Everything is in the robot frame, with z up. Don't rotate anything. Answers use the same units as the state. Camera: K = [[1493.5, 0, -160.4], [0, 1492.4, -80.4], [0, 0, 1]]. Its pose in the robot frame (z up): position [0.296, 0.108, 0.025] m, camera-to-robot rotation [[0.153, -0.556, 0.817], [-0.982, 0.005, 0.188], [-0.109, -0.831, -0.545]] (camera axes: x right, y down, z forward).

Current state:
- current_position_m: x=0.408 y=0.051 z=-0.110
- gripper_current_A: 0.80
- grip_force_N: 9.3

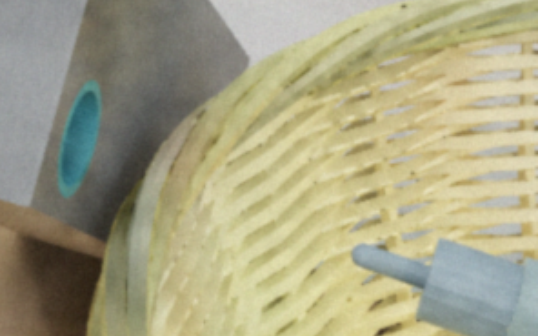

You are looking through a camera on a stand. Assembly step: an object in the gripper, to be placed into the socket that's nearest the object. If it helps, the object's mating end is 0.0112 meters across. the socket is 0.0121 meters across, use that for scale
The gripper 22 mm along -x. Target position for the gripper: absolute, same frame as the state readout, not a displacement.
x=0.386 y=0.051 z=-0.110
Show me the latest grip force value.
9.3 N
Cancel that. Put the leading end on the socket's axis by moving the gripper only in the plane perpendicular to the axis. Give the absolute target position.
x=0.413 y=0.049 z=-0.109
